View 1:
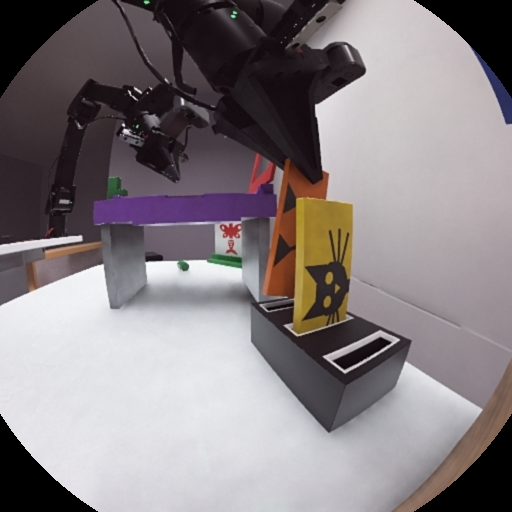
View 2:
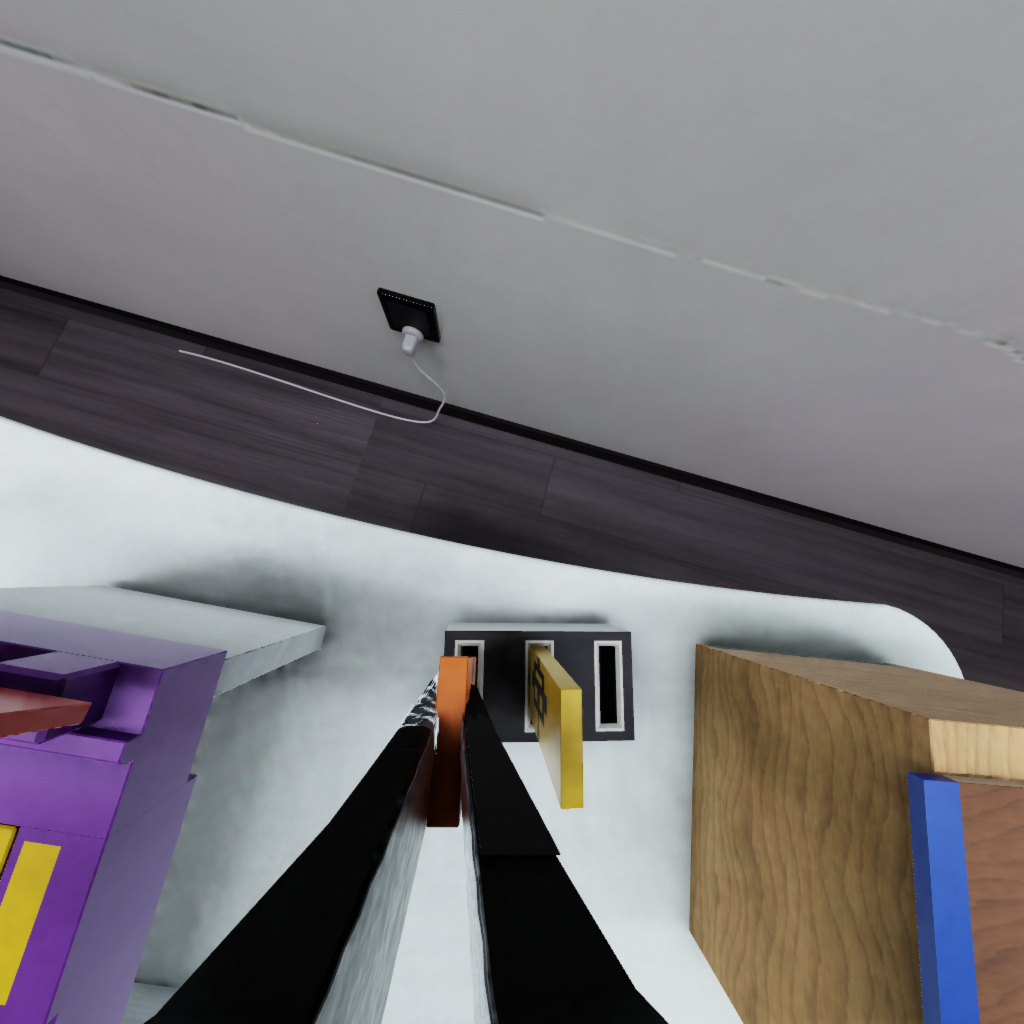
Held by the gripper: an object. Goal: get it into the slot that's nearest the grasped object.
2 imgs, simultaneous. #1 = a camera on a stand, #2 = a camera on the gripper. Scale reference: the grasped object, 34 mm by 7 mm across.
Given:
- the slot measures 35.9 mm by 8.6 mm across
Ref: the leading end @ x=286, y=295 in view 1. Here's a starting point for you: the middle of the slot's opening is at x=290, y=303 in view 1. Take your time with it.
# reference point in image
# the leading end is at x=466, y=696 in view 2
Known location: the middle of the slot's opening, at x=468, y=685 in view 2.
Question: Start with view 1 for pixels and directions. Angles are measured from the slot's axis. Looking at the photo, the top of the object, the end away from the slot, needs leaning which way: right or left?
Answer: left

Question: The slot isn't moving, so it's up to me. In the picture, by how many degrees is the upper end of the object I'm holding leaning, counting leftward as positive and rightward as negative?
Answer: -9.5°

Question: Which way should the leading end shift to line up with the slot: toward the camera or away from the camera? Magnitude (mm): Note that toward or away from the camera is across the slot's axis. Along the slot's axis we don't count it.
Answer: away, 1 mm

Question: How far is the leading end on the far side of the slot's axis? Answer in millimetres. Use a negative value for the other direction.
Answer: -1

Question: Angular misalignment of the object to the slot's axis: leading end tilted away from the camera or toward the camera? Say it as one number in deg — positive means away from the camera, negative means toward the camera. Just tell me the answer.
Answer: -6.7

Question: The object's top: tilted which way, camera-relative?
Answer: Away from the camera.

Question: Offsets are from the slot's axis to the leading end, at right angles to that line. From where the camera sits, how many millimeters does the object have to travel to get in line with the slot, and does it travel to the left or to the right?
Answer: 3 mm, to the right

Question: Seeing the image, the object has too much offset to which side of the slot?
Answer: The left
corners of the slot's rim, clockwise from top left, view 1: x=262, y=305, x=307, y=297, x=316, y=301, x=268, y=310
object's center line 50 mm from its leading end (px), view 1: x=300, y=223
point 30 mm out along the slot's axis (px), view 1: x=291, y=260
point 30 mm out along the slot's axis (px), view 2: x=465, y=707
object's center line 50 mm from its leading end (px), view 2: x=459, y=711
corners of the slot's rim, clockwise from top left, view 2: x=458, y=643, x=480, y=644, x=478, y=728, x=455, y=729
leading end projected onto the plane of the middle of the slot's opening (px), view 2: x=467, y=692
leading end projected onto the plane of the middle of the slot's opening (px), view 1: x=286, y=303
